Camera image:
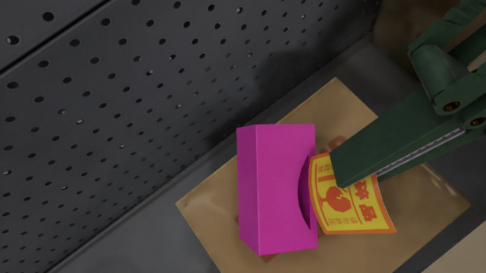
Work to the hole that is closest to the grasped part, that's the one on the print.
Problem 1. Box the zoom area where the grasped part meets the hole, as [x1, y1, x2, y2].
[280, 100, 420, 240]
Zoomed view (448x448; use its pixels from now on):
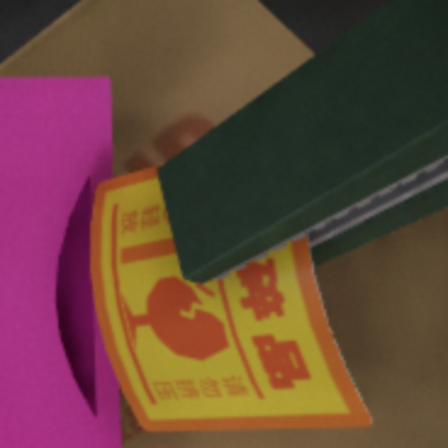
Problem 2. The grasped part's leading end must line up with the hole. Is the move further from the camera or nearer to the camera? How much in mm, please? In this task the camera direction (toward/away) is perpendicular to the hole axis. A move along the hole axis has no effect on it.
0 mm
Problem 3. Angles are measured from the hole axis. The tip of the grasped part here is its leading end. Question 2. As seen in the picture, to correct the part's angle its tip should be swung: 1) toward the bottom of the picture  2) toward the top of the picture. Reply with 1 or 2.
2
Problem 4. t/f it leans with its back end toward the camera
false
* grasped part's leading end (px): [108, 306]
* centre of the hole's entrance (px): [74, 297]
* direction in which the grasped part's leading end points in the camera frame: [-0.54, 0.25, 0.80]
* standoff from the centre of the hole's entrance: 16 mm
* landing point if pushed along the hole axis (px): [72, 296]
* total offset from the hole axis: 1 mm
